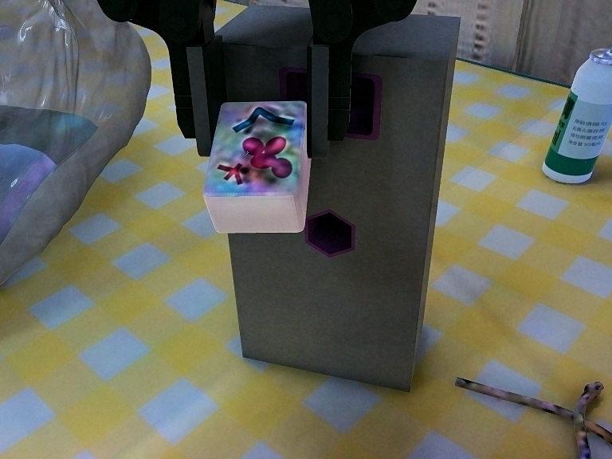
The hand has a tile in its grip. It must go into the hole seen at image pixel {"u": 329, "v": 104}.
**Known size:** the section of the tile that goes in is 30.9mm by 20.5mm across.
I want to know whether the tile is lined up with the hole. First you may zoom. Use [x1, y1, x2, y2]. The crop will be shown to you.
[140, 0, 460, 320]
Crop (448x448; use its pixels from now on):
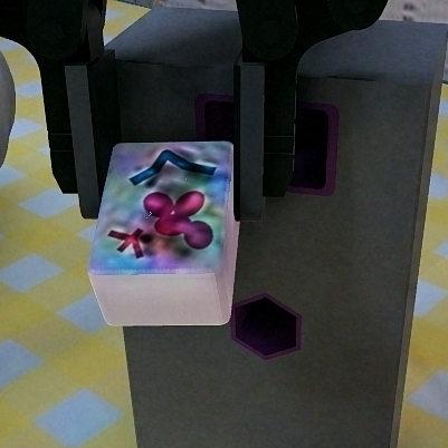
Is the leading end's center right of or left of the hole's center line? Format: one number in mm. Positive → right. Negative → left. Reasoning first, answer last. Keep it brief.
Leading end at (179, 169), hole at (265, 145)
Gap along the axis ≈ 9.3 mm
Pushed straight in, it lands at (191, 154)
Its miss has a component of 74.8 px left
Scale that way ≈ 3.76 px/mm
Offset = 74.8 / 3.76 = 19.9 mm
Answer: -19.9
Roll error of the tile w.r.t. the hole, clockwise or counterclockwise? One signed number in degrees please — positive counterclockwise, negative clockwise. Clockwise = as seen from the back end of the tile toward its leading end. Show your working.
Across its leading end, its midline runs from (121, 170) to (238, 168)
Matched to the hole, that would run from (120, 169) to (239, 169)
So it's rolled about 1° counterclockwise
Answer: 1
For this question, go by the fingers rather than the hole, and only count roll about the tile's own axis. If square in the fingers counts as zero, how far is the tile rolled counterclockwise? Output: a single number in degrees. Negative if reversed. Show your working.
Across its leading end, its midline runs from (121, 170) to (238, 168)
Square in the fingers, that would run from (120, 168) to (239, 170)
So it's rolled about 3° counterclockwise
Answer: 3
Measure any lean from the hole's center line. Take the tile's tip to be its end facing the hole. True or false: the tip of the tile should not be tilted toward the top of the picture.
True
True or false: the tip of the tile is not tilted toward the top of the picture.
False
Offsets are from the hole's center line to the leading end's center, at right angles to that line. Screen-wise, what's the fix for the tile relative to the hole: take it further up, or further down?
Take it further up on the screen.
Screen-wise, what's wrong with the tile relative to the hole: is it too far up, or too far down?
It's too far down on the screen.
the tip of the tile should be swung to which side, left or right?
right
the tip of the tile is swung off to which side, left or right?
left
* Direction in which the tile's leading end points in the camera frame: [0.08, -0.80, 0.59]
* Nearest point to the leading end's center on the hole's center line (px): (255, 160)
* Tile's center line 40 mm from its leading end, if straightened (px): (118, 248)
